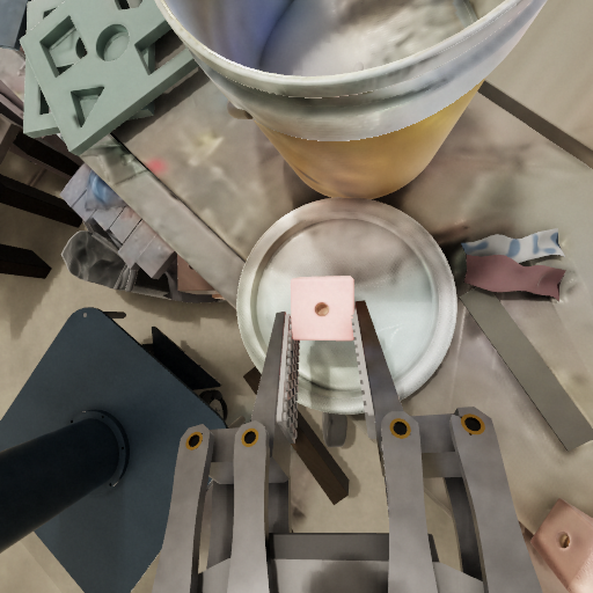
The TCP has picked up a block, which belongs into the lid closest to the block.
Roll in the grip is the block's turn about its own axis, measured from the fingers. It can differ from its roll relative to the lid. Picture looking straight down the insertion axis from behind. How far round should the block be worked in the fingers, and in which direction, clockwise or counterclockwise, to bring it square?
8° counterclockwise

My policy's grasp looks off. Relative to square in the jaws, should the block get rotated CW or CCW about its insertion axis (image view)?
CCW

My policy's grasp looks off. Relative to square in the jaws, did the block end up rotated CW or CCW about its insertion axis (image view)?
CW

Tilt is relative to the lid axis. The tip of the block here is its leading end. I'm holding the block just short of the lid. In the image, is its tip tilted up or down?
Up

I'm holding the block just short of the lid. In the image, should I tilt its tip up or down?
Down

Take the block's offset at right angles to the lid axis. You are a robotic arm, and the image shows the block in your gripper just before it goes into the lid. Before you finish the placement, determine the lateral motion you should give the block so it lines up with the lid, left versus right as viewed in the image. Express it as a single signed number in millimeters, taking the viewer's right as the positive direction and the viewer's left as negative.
+6.9 mm
